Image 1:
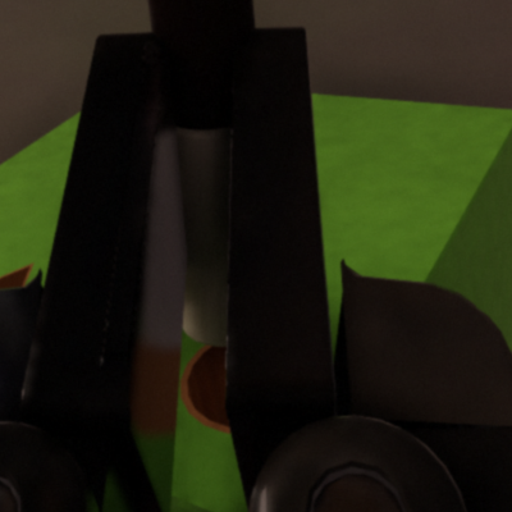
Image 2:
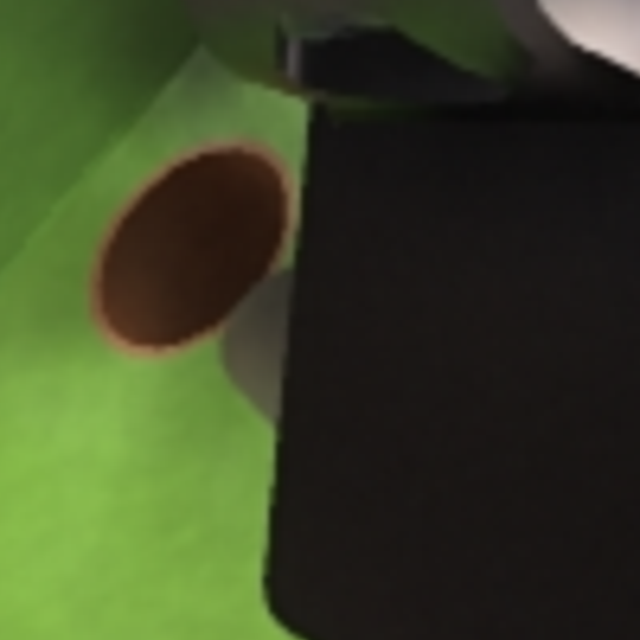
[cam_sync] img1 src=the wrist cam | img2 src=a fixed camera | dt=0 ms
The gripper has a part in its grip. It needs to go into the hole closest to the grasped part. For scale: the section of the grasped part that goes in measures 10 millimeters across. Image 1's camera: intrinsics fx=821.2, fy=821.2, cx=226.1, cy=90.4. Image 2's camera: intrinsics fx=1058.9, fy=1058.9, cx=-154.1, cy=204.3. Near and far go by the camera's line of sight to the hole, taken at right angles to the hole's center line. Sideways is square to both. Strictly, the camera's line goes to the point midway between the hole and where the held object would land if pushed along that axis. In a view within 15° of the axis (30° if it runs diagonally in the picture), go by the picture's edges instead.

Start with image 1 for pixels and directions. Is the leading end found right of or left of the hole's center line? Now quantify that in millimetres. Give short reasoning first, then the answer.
Leading end at (224, 320), hole at (254, 375)
Gap along the axis ≈ 6.8 mm
Pushed straight in, it lands at (235, 368)
Its miss has a component of 17.8 px left
Scale that way ≈ 8.92 px/mm
Offset = 17.8 / 8.92 = 2.0 mm
=> 2.0 mm left
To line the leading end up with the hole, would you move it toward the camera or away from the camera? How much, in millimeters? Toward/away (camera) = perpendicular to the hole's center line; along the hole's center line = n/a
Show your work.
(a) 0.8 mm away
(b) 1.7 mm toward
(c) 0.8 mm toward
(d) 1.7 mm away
Image 1: leading end at (224, 320), hole at (254, 375)
Image 2: leading end at (285, 323), hole at (195, 252)
Let g be the gap along the axis, d the offset away from image 1's camera, and s the offset to the right in image 1
s ≈ -2.0 mm
In image 1 it looks 6.2 mm out along the axis: 0.75 g + 0.66 d + 0.01 s = 6.2
In image 2 it looks 0.2 mm across the axis (down is positive): 0.8 d + 0.6 s = 0.2
Solving: g = 6.8 mm, d = 1.7 mm
=> b
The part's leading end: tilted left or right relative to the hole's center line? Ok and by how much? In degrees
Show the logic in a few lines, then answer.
Leading end at (224, 320)
30 mm back along its center line: (209, 62)
If it were straight, that would be at (171, 70)
The difference has a component of 38.9 px right
At about 10.36 px/mm, that's 38.9 / 10.36 = 3.8 mm
Its tail end leans asin(3.8 / 30) = 7° that way, so its leading end points left
=> 7° left
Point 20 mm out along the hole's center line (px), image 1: (224, 223)
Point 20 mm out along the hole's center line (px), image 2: (447, 438)
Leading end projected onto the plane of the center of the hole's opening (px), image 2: (213, 270)
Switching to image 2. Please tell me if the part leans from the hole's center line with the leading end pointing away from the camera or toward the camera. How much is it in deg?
5° away
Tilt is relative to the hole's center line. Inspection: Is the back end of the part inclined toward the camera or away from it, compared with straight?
The back end is inclined 5° toward the camera.
